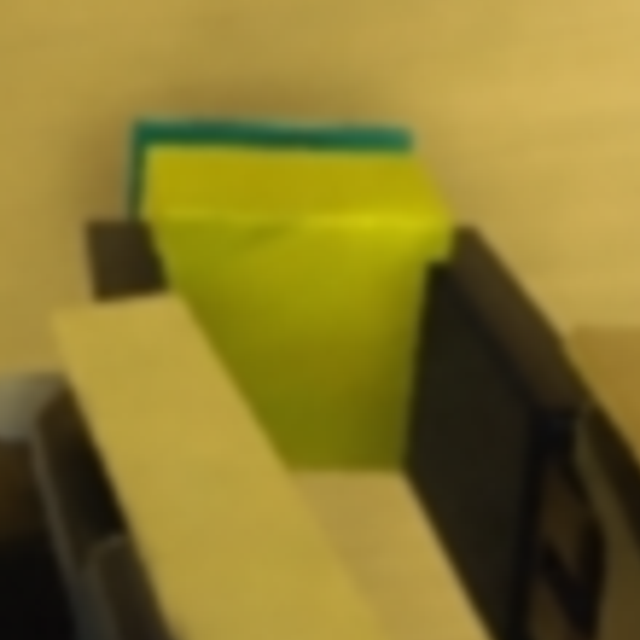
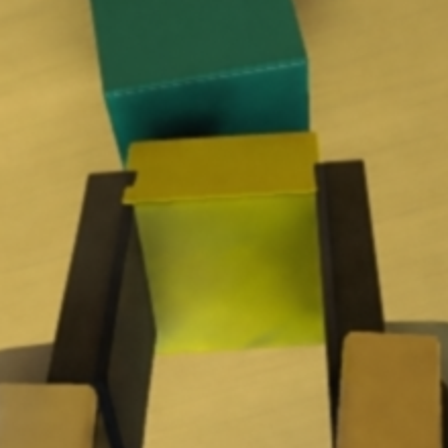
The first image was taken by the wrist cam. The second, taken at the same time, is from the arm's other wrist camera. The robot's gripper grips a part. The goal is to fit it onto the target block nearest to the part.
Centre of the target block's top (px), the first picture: [266, 254]
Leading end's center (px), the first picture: [269, 270]
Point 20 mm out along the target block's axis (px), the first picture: [271, 272]
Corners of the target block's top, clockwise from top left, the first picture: [130, 117], [415, 128], [407, 396], [121, 378]
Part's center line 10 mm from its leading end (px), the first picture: [285, 321]
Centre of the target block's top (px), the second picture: [215, 136]
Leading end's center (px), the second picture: [231, 213]
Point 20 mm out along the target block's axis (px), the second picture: [237, 248]
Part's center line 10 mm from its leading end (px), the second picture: [230, 255]
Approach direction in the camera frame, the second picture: [-0.19, -0.85, 0.50]
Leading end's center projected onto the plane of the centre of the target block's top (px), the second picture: [215, 134]
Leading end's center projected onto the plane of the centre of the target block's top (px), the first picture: [266, 258]
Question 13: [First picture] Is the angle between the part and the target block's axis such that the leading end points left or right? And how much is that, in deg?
Left, 7.0 degrees
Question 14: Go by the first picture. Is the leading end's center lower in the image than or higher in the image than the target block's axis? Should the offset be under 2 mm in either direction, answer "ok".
ok
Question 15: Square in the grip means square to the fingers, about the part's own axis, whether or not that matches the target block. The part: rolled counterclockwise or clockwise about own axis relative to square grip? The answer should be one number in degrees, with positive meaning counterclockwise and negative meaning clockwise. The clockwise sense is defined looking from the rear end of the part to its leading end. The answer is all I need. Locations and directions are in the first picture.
-1.3
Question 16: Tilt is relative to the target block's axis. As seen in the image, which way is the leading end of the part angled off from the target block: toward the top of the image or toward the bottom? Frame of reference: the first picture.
top
